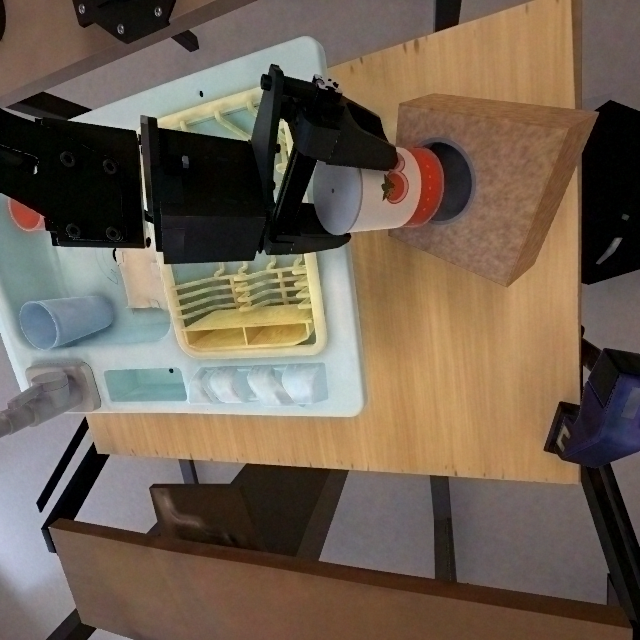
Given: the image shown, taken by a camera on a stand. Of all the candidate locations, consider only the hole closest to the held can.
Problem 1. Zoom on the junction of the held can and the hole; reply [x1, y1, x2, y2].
[310, 10, 560, 260]
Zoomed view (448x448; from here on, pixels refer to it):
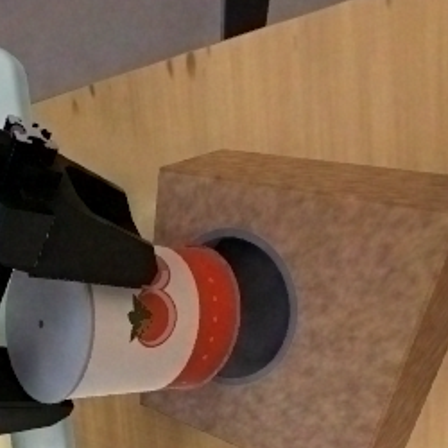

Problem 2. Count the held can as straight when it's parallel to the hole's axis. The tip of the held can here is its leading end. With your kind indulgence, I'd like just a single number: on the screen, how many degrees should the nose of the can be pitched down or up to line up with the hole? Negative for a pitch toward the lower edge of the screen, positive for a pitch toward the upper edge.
+17.0°

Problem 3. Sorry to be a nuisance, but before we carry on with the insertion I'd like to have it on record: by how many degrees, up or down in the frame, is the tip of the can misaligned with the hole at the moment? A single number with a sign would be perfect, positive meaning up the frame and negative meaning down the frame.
-17.0°

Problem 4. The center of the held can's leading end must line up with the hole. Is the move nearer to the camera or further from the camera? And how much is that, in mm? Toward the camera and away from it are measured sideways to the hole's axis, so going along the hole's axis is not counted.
5.1 mm nearer

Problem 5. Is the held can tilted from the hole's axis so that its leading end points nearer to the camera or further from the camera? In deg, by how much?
1.5 degrees nearer

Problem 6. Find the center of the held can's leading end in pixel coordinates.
(186, 320)

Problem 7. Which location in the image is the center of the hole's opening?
(225, 311)

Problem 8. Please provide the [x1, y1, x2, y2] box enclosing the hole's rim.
[171, 237, 289, 378]

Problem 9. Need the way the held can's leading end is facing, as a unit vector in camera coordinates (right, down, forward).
[0.86, -0.20, 0.47]

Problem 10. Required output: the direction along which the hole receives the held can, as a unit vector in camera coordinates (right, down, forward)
[0.75, -0.48, 0.45]

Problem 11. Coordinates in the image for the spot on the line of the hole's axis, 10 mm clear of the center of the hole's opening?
(208, 320)

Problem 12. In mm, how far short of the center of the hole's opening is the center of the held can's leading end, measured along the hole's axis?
13.7 mm

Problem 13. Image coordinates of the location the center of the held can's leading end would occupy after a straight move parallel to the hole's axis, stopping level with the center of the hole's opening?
(211, 308)

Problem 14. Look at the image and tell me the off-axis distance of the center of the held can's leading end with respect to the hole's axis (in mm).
6.0
